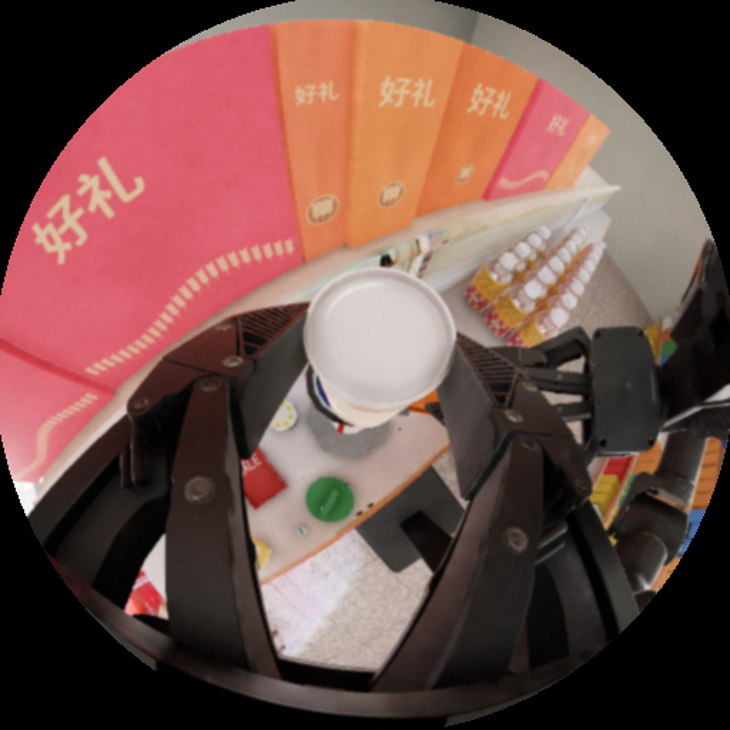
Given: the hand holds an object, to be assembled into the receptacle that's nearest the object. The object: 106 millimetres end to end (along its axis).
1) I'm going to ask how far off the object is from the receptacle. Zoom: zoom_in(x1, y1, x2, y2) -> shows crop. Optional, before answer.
zoom_in(250, 300, 430, 480)
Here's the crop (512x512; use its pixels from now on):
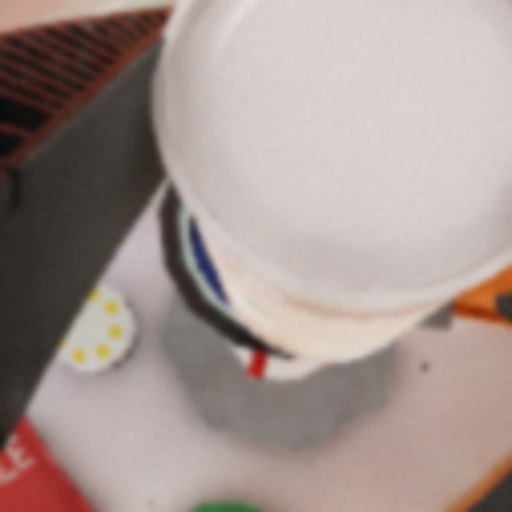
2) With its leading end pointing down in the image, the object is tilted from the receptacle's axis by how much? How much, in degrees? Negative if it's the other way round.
0
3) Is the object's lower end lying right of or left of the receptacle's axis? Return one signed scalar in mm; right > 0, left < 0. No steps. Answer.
9.1
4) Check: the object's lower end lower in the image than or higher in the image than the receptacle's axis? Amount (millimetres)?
lower, 10.1 mm
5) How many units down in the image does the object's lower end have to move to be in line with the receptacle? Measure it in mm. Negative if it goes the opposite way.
-10.1
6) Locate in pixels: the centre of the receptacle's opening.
[294, 220]
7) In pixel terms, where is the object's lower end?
[327, 251]
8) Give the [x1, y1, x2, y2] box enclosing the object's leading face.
[217, 148, 435, 360]
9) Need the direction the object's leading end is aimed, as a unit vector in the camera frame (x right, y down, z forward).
[-0.06, 0.31, 0.95]
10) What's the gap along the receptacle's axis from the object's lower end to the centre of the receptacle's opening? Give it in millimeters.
Hard to tell when looking along the axis: roughly 0 to 20 mm. A side view would help.
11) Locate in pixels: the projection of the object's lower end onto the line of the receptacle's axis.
[294, 215]
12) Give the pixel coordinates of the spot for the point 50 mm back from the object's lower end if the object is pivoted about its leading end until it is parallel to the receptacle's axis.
[344, 200]
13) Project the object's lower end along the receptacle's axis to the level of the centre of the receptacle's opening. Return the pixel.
[325, 255]
